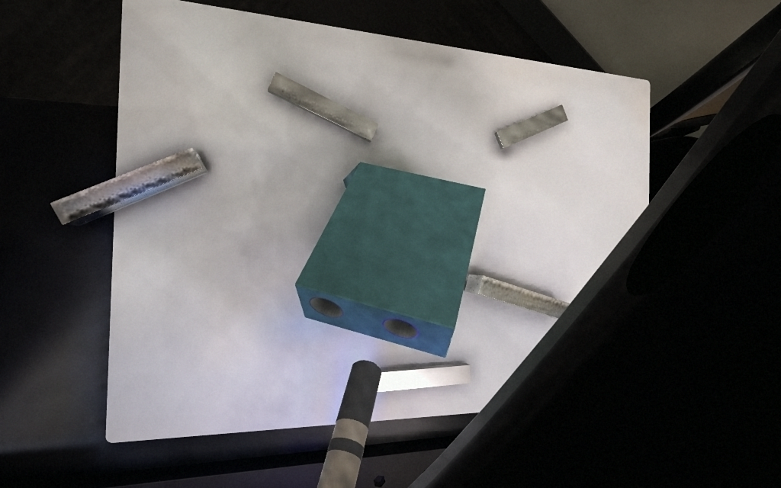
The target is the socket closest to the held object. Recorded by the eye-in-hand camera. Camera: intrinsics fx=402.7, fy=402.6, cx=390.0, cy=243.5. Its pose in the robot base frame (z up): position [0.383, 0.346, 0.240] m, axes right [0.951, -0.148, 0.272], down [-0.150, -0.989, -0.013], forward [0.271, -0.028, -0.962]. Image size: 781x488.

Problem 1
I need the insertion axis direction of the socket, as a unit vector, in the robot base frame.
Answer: [0.55, 0.68, -0.49]
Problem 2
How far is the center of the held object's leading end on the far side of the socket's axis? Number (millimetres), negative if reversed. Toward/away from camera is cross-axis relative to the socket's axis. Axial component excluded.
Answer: +2
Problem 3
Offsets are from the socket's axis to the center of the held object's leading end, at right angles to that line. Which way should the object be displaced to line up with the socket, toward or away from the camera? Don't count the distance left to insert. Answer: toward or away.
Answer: toward
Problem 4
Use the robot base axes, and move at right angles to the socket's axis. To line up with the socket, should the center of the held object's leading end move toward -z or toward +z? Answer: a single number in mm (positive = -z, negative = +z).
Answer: -4
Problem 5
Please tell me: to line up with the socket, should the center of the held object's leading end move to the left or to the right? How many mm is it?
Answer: 6 mm right
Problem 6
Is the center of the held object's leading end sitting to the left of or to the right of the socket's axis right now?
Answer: Left
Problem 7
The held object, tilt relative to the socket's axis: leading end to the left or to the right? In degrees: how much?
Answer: 4° left
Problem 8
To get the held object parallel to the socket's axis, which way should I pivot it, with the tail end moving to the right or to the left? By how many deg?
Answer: 4° left
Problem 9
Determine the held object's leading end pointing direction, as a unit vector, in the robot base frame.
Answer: [0.47, 0.60, -0.65]
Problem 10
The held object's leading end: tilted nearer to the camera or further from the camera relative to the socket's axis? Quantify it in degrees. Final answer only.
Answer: 10° further
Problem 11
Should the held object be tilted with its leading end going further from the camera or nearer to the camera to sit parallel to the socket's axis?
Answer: Nearer
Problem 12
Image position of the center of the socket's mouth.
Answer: (400, 328)
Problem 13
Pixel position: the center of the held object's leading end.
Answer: (367, 367)
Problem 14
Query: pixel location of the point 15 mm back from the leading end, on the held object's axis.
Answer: (354, 415)
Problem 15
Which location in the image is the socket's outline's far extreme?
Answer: (397, 335)
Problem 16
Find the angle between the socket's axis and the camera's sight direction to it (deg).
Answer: 64
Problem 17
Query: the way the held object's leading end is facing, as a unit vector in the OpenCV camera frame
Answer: [0.19, -0.65, 0.73]
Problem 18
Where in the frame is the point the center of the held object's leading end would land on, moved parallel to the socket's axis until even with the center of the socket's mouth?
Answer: (382, 325)
